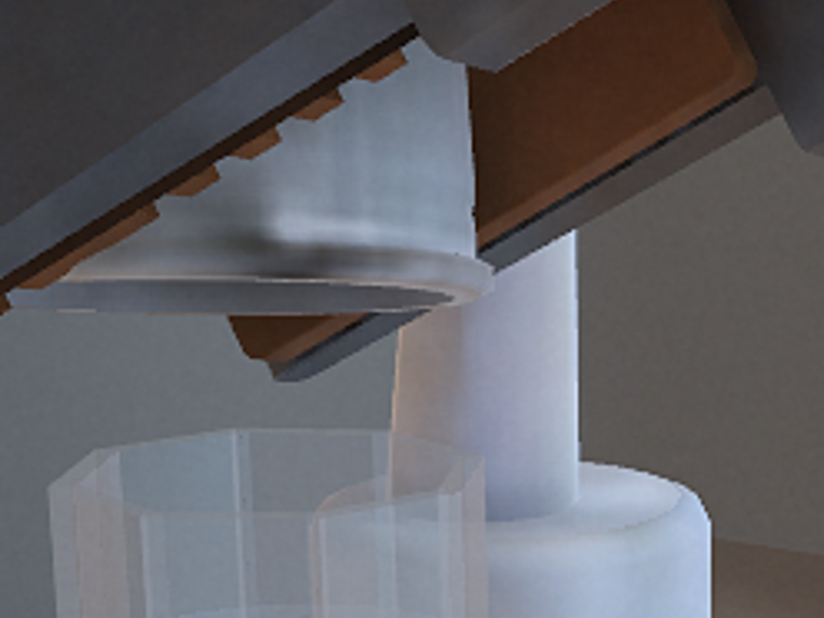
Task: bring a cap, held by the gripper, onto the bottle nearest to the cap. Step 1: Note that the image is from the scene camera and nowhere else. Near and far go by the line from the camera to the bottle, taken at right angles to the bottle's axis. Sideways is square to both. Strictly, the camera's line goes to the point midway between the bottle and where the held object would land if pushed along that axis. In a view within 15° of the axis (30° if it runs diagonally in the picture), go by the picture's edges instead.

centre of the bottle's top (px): [274, 470]
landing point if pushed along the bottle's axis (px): [227, 485]
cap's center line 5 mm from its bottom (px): [215, 210]
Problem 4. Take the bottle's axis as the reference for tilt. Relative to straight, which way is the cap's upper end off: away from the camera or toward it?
Its upper end is off away from the camera.
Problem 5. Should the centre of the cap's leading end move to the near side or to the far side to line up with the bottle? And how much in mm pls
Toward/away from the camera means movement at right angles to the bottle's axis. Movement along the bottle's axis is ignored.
3.3 mm to the far side
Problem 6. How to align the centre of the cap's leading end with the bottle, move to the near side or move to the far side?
far side
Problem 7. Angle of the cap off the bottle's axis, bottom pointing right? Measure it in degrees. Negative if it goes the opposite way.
-1.1
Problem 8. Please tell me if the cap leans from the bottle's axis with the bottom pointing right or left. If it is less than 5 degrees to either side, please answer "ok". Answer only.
ok
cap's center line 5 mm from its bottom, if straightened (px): [213, 211]
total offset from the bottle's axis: 4.2 mm
